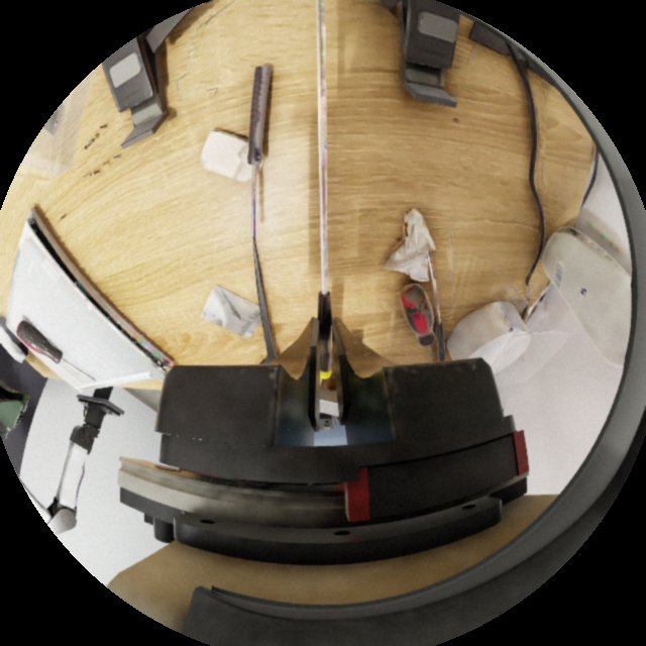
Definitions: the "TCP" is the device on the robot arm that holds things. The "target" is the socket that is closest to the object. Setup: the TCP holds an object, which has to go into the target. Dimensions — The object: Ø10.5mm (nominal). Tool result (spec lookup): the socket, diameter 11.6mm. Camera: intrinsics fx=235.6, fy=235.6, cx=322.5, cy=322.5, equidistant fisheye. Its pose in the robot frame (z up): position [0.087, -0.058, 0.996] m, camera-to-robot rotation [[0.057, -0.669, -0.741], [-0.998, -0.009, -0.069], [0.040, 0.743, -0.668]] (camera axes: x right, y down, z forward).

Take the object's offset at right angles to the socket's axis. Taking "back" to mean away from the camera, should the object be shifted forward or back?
forward

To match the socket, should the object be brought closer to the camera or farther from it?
Closer

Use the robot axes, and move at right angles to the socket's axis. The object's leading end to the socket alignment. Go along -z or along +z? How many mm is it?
6.2 mm +z

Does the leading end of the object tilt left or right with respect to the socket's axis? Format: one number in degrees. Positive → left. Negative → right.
1

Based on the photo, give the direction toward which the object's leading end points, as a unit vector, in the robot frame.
[-1.00, -0.07, 0.01]

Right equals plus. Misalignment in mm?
-6.2 mm

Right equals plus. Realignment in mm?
6.2 mm

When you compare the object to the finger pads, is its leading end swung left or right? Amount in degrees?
0°

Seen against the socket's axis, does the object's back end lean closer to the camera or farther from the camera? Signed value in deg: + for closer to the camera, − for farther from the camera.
0

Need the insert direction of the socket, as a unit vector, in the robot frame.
[-1.00, -0.09, 0.00]

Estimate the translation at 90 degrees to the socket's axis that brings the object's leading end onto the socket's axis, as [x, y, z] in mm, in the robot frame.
[0.5, -6.0, 6.2]
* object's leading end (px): [325, 374]
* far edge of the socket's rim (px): [332, 377]
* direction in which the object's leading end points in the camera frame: [0.01, 0.67, 0.74]
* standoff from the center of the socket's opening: 6.2 mm
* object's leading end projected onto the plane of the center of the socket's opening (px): [325, 377]
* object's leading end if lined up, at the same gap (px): [332, 380]
